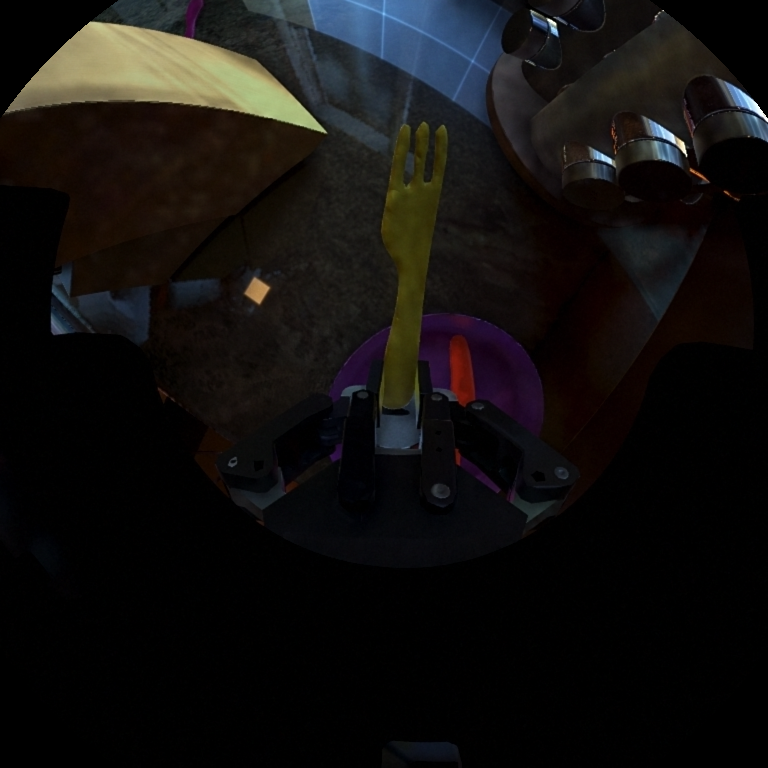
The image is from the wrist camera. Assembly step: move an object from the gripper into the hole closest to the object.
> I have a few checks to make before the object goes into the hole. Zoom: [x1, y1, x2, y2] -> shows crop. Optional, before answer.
[350, 290, 480, 420]
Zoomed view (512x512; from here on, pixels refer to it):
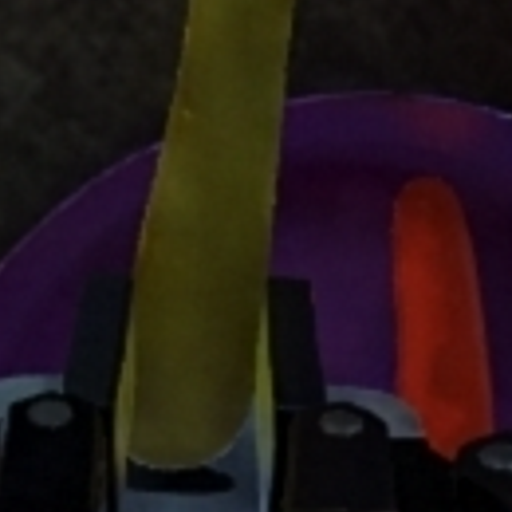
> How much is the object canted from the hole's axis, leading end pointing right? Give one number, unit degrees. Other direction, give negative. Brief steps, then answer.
Leading end at (172, 465)
50 mm back along its center line: (198, 226)
If it were straight, that would be at (237, 232)
The difference has a component of 39.4 px left
At about 7.3 px/mm, that's 39.4 / 7.3 = 5.4 mm
Its tail end leans asin(5.4 / 50) = 6° that way, so its leading end points right
Final answer: 6
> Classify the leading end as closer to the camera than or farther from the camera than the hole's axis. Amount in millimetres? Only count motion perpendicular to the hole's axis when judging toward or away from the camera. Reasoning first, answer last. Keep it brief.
Leading end at (172, 465), hole at (165, 478)
Gap along the axis ≈ 3.1 mm
Pushed straight in, it lands at (169, 477)
Its miss has a component of 2.2 px farther from the camera
Scale that way ≈ 4.56 px/mm
Offset = 2.2 / 4.56 = 0.5 mm
Final answer: Farther, 0.5 mm
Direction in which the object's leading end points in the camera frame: [-0.05, 0.71, 0.71]
